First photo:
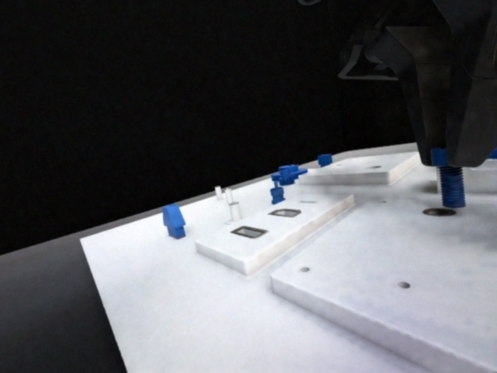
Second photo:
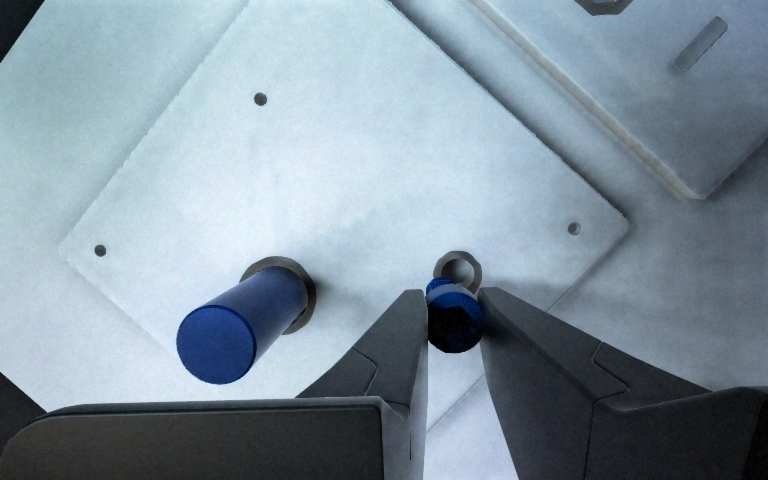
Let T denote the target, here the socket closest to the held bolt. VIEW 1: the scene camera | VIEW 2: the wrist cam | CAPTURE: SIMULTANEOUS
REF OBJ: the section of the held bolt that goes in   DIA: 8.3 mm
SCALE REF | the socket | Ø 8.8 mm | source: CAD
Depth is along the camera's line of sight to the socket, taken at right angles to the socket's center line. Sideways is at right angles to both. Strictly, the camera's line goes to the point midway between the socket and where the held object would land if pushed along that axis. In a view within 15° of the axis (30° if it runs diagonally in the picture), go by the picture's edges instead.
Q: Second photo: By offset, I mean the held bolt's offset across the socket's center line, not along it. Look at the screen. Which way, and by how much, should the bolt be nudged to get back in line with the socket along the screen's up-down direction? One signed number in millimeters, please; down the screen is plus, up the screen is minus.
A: -3.7 mm
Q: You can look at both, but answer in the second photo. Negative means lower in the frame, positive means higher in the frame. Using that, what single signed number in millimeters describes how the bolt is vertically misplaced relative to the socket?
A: -3.7 mm
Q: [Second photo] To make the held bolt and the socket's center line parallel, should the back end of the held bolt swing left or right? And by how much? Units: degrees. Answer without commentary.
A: 3 deg left
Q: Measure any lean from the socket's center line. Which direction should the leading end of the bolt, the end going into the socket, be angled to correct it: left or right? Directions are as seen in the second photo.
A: right
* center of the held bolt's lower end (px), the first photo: (453, 205)
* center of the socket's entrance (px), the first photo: (438, 212)
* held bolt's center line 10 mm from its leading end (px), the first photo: (451, 185)
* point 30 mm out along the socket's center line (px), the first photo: (436, 153)
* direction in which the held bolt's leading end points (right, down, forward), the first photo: [0.18, 0.98, 0.10]
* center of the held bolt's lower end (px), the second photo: (441, 291)
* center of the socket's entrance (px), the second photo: (457, 275)
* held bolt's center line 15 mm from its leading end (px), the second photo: (447, 306)
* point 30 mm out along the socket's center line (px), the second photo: (467, 303)
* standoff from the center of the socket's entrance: 3.9 mm
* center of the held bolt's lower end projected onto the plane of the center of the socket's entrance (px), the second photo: (441, 288)
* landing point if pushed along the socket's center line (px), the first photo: (454, 213)
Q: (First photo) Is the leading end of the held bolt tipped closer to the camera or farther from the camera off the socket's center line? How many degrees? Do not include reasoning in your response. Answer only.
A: 2 deg closer
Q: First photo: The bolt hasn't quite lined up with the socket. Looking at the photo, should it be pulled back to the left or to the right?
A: It should be pulled back to the left.
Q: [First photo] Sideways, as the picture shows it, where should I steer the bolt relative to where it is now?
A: Further left
